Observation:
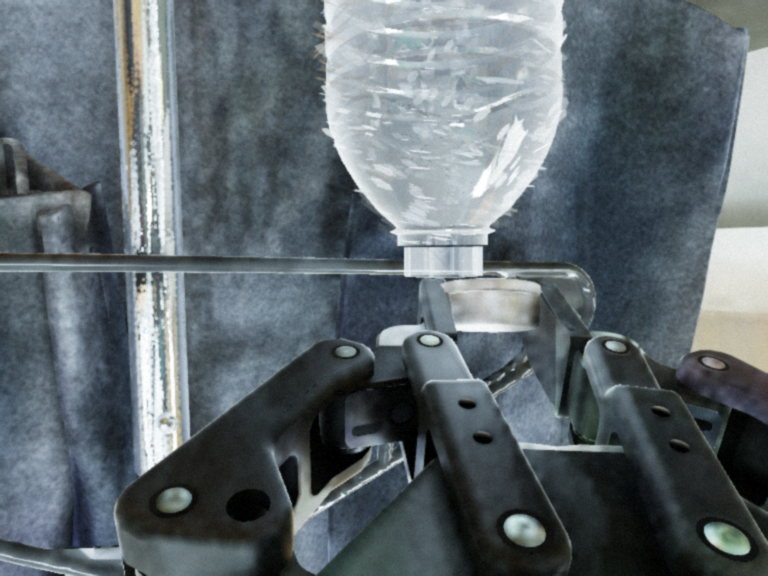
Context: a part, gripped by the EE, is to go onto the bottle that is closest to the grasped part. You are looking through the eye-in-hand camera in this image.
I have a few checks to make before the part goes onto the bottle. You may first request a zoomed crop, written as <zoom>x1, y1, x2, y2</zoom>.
<zoom>360, 170, 620, 430</zoom>
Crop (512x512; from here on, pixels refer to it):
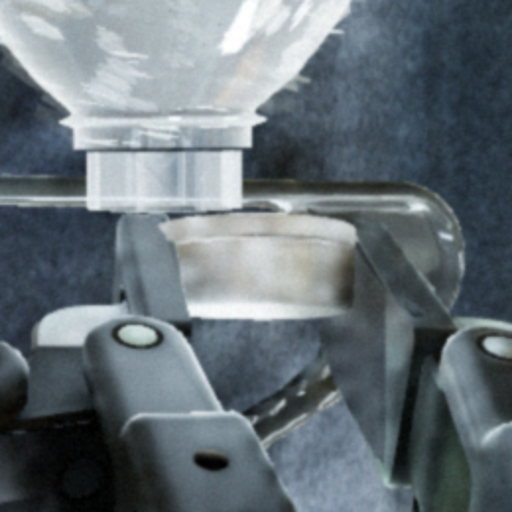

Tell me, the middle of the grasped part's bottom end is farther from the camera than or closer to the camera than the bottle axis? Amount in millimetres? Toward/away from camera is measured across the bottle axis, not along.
Unclear from this view: somewhere between 15.0 mm closer and 3.0 mm farther. A closer look or another angle would help.

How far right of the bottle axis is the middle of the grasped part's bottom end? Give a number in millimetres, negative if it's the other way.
13.0

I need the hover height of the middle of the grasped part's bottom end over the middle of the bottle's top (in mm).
3.1

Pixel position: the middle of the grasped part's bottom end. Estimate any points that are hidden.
[252, 229]

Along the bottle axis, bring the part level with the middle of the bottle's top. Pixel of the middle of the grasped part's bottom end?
[252, 207]

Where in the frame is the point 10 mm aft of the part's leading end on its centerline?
[253, 298]

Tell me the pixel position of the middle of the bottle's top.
[162, 207]

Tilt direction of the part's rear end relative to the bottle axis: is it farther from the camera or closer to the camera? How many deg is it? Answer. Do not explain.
13.1° closer

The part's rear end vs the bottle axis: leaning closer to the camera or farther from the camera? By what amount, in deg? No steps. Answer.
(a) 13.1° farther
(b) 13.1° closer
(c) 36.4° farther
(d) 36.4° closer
b
